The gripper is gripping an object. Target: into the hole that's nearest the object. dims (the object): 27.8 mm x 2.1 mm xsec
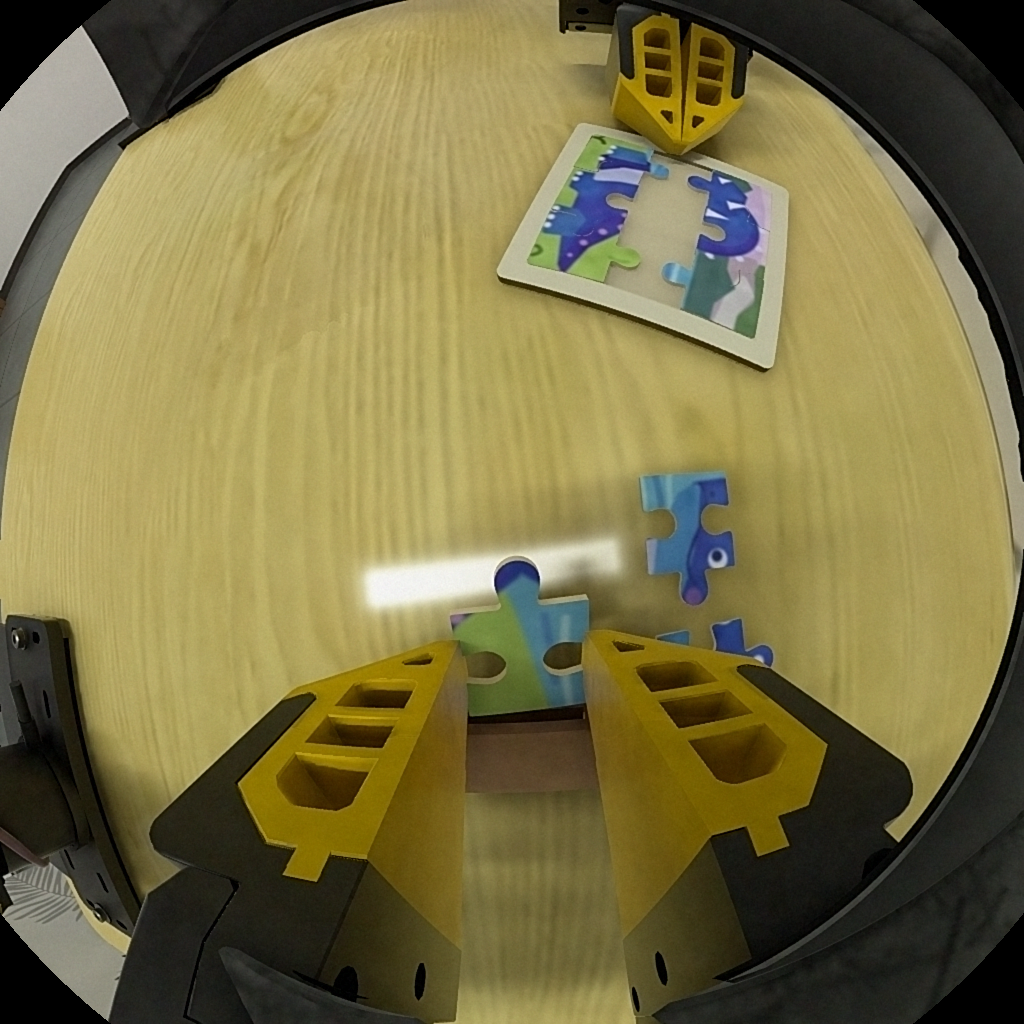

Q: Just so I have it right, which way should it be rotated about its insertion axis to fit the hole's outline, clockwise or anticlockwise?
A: Clockwise

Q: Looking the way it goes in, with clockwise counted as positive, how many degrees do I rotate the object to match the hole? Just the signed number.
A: +6.0

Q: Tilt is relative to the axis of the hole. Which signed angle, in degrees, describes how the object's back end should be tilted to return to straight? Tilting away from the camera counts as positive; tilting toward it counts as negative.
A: -5.4°

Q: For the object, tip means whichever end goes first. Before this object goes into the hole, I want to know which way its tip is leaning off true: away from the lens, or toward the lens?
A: Toward the lens

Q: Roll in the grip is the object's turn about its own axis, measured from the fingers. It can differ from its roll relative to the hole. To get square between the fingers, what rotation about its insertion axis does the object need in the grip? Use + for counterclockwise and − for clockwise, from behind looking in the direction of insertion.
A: -2.9°

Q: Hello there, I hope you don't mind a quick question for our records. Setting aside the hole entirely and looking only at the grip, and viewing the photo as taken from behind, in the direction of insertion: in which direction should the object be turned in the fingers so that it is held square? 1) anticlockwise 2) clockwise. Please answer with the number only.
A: 2
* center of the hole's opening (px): [522, 716]
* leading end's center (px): [528, 707]
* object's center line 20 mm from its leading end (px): [522, 641]
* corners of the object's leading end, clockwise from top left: [469, 710], [586, 696], [588, 702], [469, 716]
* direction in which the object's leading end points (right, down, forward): [0.09, 0.93, 0.35]
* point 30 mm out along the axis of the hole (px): [511, 624]
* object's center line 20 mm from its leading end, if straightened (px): [522, 647]
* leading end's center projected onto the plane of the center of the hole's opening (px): [529, 715]
